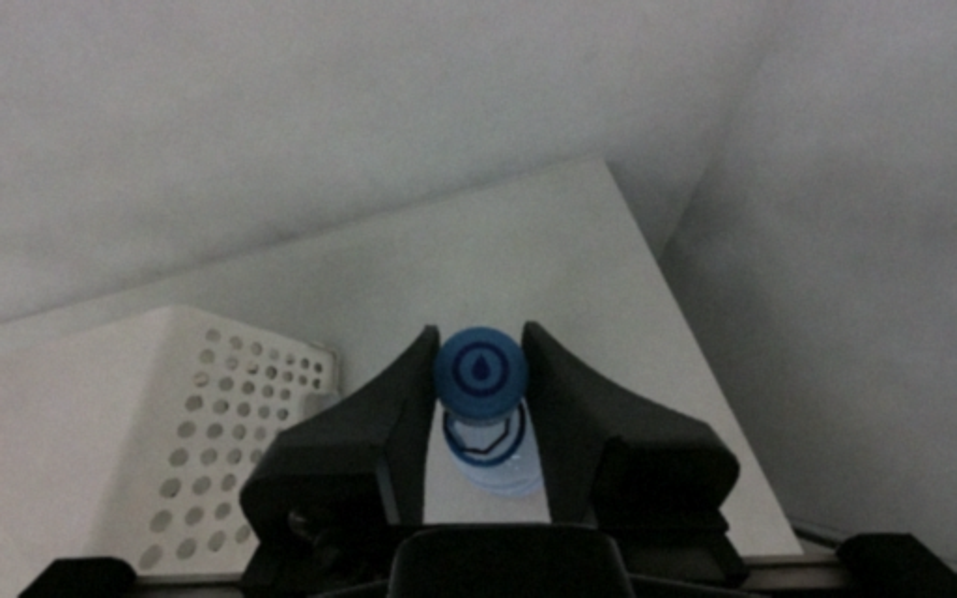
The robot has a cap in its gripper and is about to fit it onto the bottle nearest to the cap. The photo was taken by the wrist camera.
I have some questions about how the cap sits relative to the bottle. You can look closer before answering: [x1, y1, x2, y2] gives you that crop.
[340, 220, 590, 470]
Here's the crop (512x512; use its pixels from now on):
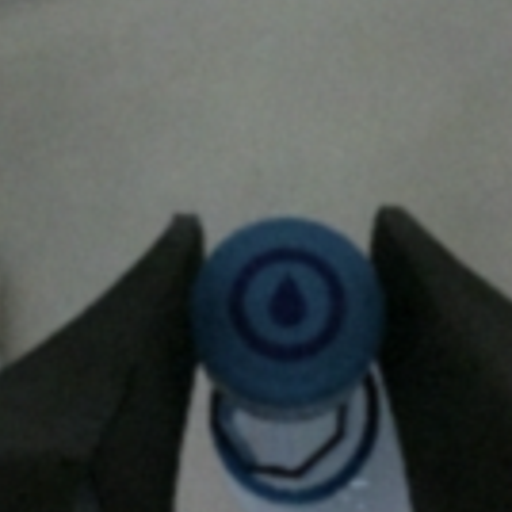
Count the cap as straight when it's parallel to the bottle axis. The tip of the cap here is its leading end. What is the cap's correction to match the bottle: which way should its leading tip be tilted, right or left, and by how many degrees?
Right, 13 degrees
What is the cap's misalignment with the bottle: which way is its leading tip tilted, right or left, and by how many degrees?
Left, 13 degrees
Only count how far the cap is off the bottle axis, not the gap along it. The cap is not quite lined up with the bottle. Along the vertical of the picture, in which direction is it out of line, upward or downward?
Upward
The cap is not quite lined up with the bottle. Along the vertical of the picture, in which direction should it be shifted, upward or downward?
Downward
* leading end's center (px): (286, 327)
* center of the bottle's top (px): (277, 398)
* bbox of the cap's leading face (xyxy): [195, 243, 376, 424]
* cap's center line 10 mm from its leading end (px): (287, 308)
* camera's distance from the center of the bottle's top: 11.5 cm
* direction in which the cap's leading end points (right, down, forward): [-0.01, 0.52, 0.85]
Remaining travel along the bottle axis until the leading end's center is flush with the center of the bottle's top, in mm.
Hard to tell when looking along the axis: roughly 2 to 14 mm. A side view would settle it.
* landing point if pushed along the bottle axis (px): (291, 332)
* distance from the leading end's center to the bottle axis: 11.4 mm
